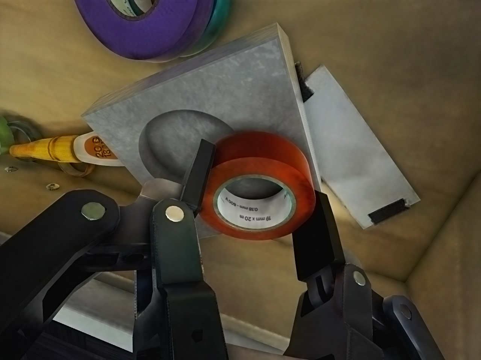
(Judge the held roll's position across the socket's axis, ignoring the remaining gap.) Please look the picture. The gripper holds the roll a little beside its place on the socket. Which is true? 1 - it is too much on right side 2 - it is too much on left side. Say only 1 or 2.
1

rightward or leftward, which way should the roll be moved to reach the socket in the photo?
leftward

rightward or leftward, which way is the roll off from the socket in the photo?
rightward
